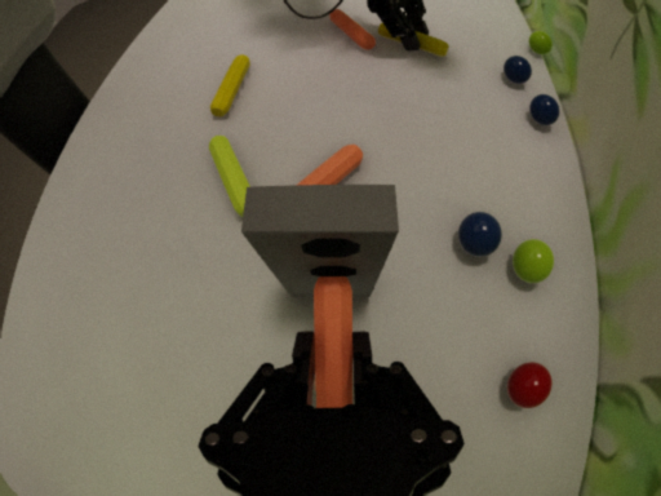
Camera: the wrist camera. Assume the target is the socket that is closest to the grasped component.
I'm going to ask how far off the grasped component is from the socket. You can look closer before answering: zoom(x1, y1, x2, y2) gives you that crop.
zoom(220, 190, 440, 410)
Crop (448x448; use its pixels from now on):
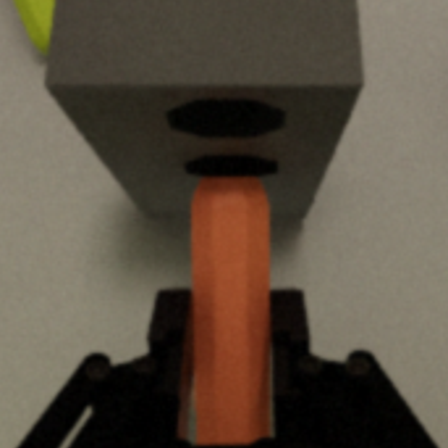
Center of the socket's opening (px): [231, 167]

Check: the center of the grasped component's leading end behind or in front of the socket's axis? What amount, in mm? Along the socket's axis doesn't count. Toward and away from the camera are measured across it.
Can't tell exactly from this view: probably between 11 mm in front and 0 mm. I'd look again from closer, or from another side.
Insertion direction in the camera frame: [0.01, -0.94, 0.33]
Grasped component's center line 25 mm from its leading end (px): [231, 278]
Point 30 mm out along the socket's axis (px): [230, 288]

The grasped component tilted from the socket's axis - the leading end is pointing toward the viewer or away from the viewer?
Toward

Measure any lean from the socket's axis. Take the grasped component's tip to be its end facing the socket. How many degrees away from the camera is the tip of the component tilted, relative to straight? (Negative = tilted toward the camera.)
-14°
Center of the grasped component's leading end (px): [229, 177]
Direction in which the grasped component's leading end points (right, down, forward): [-0.01, -1.00, 0.09]
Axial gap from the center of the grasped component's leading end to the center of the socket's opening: 3 mm
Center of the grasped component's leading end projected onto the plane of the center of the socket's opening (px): [229, 165]
